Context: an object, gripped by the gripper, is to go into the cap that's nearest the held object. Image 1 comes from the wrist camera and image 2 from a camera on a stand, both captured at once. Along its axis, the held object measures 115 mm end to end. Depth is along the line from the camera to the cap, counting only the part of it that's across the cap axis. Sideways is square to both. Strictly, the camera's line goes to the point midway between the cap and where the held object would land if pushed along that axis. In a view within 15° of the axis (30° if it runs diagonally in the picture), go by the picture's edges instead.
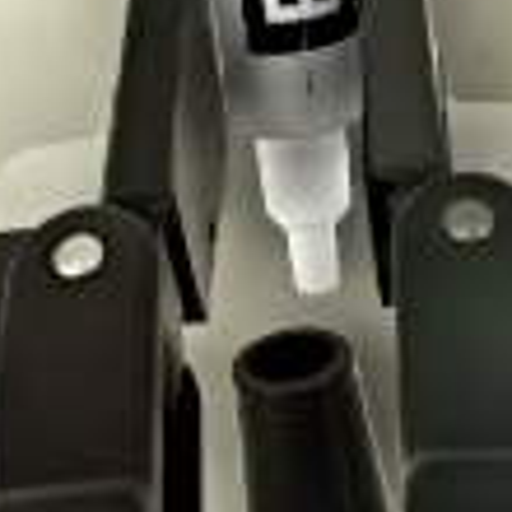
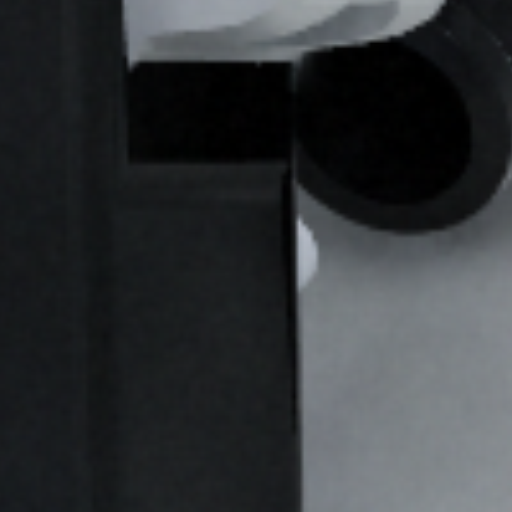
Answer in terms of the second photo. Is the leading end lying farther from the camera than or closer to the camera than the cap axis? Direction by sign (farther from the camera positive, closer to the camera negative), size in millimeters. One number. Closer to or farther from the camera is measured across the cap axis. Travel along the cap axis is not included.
5.6
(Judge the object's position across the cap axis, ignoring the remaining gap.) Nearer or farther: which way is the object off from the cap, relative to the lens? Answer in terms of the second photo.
Farther
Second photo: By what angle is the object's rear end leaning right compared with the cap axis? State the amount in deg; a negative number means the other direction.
-6
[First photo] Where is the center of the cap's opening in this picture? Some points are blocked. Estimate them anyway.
(291, 358)
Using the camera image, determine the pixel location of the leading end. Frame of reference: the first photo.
(317, 289)
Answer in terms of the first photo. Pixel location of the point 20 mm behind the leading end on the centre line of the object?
(301, 143)
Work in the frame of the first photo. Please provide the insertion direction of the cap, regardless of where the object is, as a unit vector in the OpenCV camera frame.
[0.15, 0.97, 0.20]
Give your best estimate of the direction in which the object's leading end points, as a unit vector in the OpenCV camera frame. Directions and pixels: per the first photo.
[0.10, 0.95, 0.28]
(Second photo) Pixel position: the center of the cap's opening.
(380, 119)
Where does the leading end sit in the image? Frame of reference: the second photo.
(282, 239)
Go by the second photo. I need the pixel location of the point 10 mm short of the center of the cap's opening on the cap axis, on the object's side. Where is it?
(314, 210)
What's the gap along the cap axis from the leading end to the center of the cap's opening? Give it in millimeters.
6.8 mm
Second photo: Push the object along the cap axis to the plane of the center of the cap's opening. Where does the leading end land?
(327, 177)
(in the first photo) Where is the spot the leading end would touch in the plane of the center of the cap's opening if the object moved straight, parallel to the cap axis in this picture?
(325, 338)
